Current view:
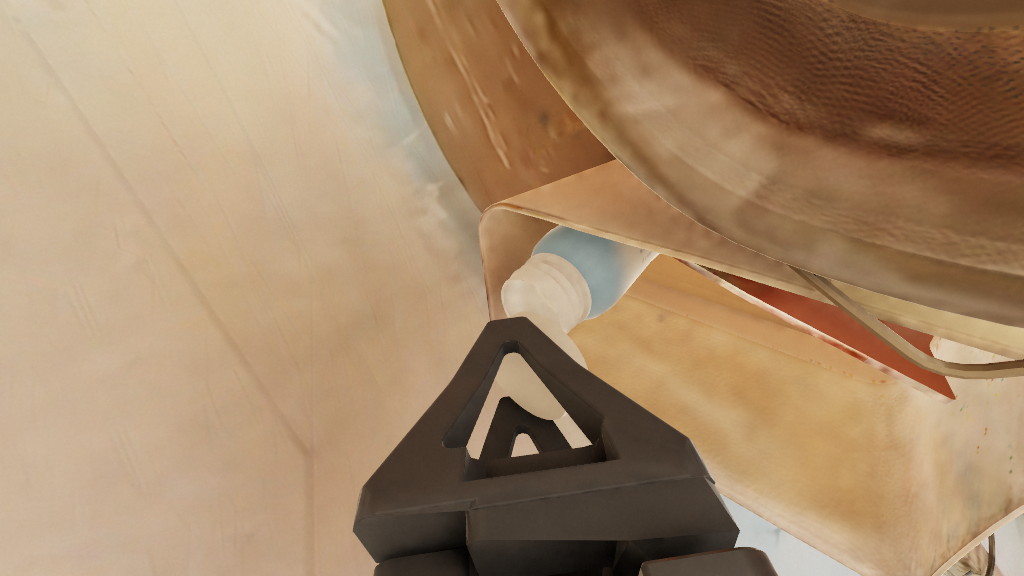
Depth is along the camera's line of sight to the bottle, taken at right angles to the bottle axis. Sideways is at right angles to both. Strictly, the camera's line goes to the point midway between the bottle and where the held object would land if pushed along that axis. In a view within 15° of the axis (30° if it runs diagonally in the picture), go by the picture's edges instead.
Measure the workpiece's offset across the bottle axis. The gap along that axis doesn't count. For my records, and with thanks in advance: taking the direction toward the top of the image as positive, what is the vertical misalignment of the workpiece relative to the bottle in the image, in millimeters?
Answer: -18 mm
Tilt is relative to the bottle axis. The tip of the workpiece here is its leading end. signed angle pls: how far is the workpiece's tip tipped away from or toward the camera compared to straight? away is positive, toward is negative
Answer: -1.6°
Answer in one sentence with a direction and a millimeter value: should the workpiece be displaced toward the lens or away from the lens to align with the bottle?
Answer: It should be displaced 11 mm away from the lens.
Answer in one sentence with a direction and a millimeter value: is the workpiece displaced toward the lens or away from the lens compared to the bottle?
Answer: It is displaced 11 mm toward the lens.
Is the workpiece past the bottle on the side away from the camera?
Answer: No
